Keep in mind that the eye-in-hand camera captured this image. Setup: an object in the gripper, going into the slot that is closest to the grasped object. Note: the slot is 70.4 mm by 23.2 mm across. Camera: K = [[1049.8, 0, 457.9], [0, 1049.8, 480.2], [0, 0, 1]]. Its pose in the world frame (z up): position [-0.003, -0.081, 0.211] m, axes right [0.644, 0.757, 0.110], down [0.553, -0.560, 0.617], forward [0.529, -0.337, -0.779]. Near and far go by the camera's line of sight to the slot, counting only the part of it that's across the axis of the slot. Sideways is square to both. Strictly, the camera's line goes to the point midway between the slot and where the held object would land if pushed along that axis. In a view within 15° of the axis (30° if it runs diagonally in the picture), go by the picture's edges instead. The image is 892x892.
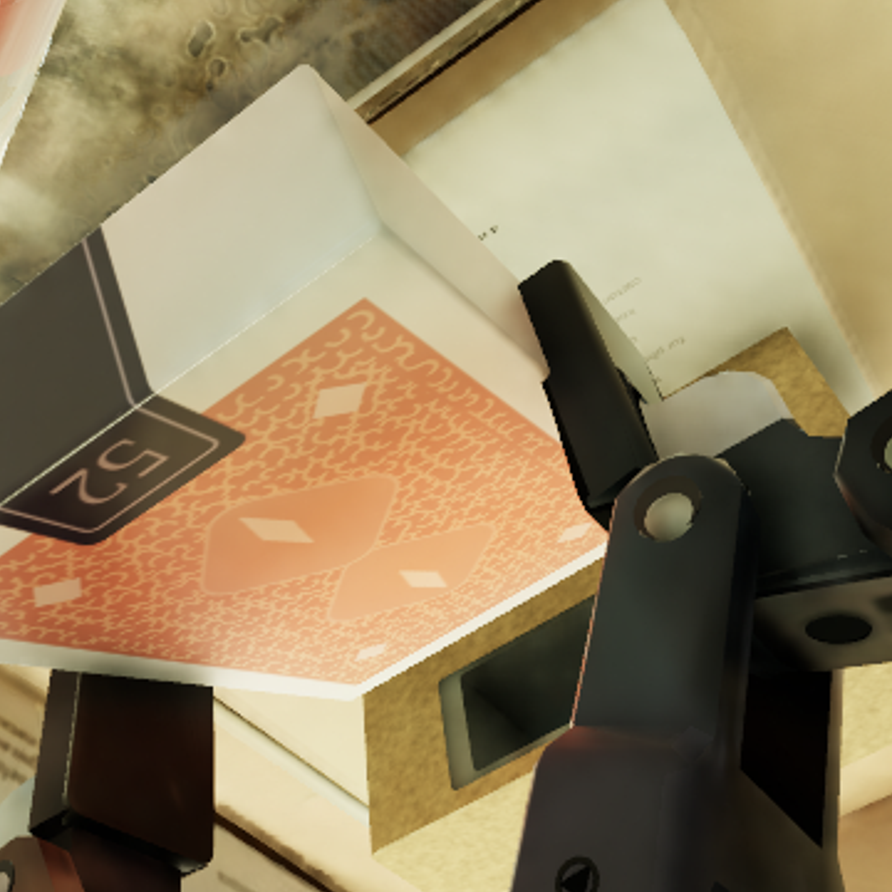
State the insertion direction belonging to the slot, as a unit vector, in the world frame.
[0.99, -0.10, 0.00]
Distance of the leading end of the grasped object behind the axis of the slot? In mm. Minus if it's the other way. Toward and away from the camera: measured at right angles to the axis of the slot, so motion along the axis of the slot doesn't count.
-1
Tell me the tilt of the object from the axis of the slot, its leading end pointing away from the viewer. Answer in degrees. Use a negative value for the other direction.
26.4
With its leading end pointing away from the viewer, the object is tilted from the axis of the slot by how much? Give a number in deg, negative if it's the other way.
26.4
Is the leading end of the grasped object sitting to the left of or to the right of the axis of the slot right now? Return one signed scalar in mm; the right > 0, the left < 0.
-8
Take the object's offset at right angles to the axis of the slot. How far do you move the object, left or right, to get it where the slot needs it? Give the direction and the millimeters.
8 mm right
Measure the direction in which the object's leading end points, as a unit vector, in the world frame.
[0.88, -0.08, -0.47]
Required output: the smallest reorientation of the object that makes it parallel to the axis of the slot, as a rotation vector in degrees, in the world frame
[-3, -28, 0]
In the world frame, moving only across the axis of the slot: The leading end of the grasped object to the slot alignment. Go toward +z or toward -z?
-z
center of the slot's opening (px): (626, 636)
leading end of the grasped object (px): (492, 559)
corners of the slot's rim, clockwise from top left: (459, 675), (779, 498), (829, 588), (473, 773)
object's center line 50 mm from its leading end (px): (314, 485)
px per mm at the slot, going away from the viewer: 4.1
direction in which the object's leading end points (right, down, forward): [0.45, 0.24, 0.86]
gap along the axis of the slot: 35 mm
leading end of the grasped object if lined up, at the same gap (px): (523, 523)
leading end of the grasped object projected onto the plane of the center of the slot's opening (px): (598, 669)
